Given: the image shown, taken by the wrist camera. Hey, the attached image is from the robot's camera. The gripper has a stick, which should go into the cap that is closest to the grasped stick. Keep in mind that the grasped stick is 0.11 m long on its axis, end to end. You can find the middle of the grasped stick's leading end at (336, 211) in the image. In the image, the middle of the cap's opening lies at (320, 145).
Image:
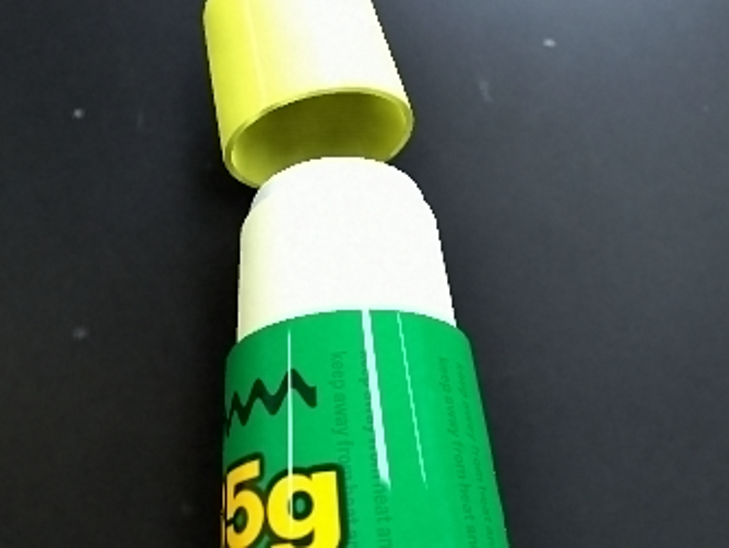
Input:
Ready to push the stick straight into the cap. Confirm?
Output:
No. Swing the stick's tail end 8.3° to the right and 13.3° away from the viewer, pivoting on its leading end. Shift the stick 2 mm away from the viewer. Then guide it straight in.
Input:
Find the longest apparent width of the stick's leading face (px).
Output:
173
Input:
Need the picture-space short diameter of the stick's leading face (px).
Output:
104
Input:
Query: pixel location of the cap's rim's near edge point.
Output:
(307, 97)
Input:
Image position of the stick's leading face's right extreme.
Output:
(422, 198)
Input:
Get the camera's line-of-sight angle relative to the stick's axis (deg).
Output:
52.1
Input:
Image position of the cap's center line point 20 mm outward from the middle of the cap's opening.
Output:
(351, 260)
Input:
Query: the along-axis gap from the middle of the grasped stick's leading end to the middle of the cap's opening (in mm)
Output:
13
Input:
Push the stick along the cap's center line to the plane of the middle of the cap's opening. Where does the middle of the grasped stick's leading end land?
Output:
(317, 139)
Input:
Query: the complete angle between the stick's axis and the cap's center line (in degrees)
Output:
15.6
